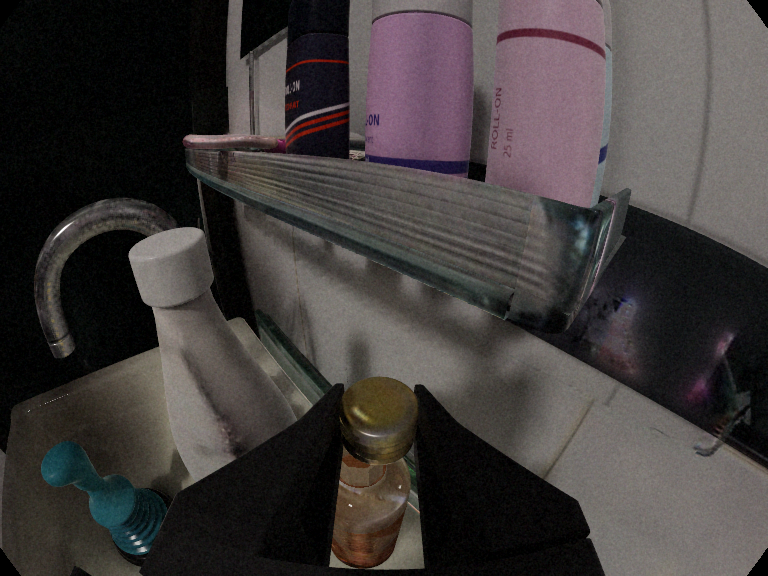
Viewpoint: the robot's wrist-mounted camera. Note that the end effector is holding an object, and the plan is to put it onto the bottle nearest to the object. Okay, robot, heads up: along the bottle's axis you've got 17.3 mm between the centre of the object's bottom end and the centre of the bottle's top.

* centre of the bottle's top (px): [358, 449]
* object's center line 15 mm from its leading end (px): [378, 409]
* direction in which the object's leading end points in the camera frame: [-0.04, 0.83, 0.55]
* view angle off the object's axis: 30°
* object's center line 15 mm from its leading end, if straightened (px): [378, 406]
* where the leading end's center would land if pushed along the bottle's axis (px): [377, 456]
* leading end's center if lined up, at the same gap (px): [357, 425]
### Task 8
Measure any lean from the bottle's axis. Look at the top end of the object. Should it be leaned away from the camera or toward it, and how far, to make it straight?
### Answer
Away from the camera, 5 degrees
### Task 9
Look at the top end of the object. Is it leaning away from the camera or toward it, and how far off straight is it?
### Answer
Toward the camera, 5 degrees
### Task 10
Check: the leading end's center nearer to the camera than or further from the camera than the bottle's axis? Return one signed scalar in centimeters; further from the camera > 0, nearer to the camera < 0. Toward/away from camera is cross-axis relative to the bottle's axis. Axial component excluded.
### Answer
-0.35
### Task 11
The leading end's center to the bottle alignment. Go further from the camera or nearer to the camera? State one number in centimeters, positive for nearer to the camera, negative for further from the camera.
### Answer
-0.35
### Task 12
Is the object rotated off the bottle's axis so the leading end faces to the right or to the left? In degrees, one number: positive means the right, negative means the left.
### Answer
0
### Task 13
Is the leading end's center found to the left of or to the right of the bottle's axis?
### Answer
right
